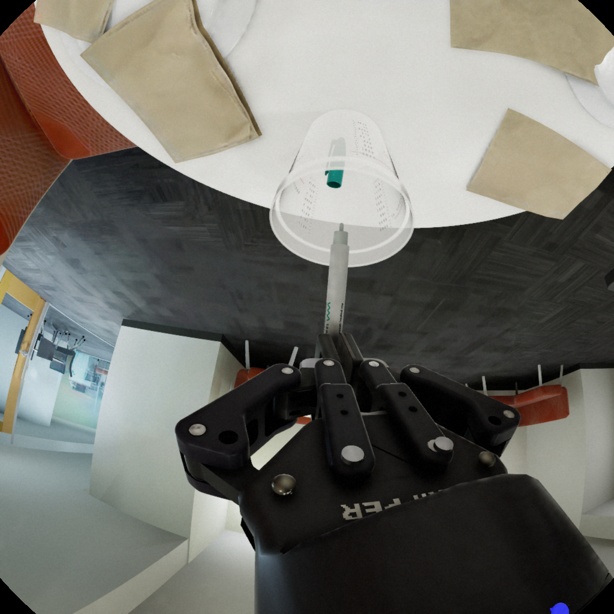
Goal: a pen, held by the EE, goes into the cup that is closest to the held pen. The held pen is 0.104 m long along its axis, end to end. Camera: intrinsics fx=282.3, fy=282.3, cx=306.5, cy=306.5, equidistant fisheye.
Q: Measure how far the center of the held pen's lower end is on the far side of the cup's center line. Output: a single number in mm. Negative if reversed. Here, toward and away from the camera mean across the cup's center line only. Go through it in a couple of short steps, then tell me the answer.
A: Leading end at (341, 222), cup at (341, 226)
Gap along the axis ≈ 0.4 mm
Pushed straight in, it lands at (341, 222)
Its miss has a component of 4.4 px closer to the camera
Scale that way ≈ 1.04 px/mm
Offset = 4.4 / 1.04 = 4.2 mm
Final answer: -4.2

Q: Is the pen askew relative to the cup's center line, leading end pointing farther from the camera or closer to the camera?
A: Closer

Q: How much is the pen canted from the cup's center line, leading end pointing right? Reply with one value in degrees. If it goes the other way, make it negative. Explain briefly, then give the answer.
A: Leading end at (341, 222)
50 mm back along its center line: (335, 301)
If it were straight, that would be at (338, 291)
The difference has a component of 2.0 px left
At about 1.74 px/mm, that's 2.0 / 1.74 = 1.1 mm
Its back end leans asin(1.1 / 50) = 1° that way, so its leading end points right
Final answer: +1
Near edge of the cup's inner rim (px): (343, 169)
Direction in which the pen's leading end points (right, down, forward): [0.09, -1.00, 0.00]
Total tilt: 25 deg
